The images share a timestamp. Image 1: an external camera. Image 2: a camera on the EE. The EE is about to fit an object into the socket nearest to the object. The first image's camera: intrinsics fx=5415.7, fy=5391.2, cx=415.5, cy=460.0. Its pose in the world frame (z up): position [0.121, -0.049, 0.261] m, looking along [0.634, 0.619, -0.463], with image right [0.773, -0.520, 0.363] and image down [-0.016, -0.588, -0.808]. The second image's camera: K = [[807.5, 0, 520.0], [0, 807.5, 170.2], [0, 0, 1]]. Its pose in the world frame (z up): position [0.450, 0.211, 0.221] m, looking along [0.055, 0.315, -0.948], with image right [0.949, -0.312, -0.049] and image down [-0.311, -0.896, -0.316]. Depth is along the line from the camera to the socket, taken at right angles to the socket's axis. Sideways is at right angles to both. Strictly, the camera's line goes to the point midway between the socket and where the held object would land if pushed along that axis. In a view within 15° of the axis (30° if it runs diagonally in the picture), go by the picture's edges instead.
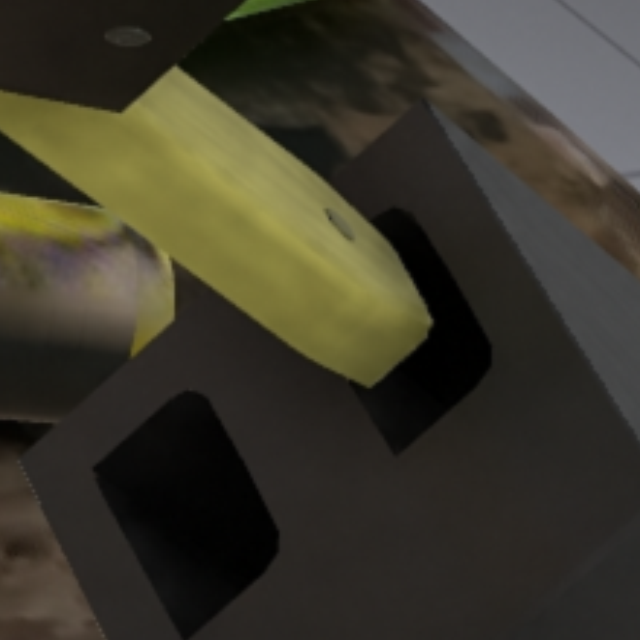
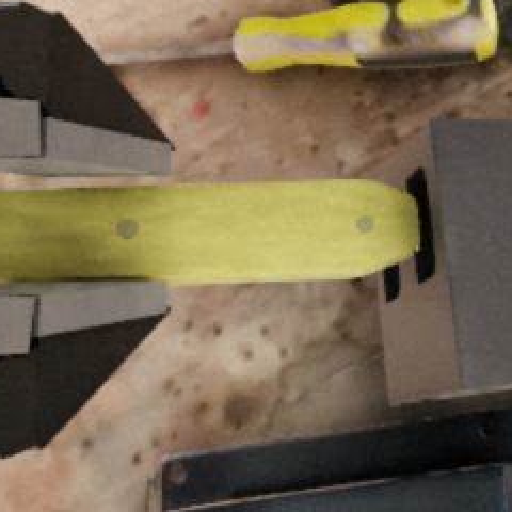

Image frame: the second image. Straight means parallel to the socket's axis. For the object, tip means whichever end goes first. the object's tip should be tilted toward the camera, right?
no
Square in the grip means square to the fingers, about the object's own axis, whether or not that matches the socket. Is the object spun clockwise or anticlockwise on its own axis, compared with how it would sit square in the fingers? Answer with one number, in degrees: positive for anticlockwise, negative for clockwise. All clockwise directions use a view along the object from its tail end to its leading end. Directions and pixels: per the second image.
13
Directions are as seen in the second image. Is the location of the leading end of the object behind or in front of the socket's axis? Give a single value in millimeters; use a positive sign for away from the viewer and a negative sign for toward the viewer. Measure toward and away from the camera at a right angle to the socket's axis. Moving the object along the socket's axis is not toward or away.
0.2
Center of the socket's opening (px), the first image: [397, 324]
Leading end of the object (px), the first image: [388, 320]
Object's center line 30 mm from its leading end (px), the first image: [181, 166]
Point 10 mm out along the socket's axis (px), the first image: [333, 273]
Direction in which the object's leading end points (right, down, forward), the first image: [0.60, 0.43, 0.67]
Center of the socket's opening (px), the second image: [420, 224]
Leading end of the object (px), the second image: [415, 225]
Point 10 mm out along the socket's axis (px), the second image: [379, 226]
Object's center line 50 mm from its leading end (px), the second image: [182, 231]
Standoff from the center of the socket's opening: 1.2 mm
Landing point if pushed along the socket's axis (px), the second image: [420, 225]
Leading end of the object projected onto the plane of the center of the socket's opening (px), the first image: [395, 326]
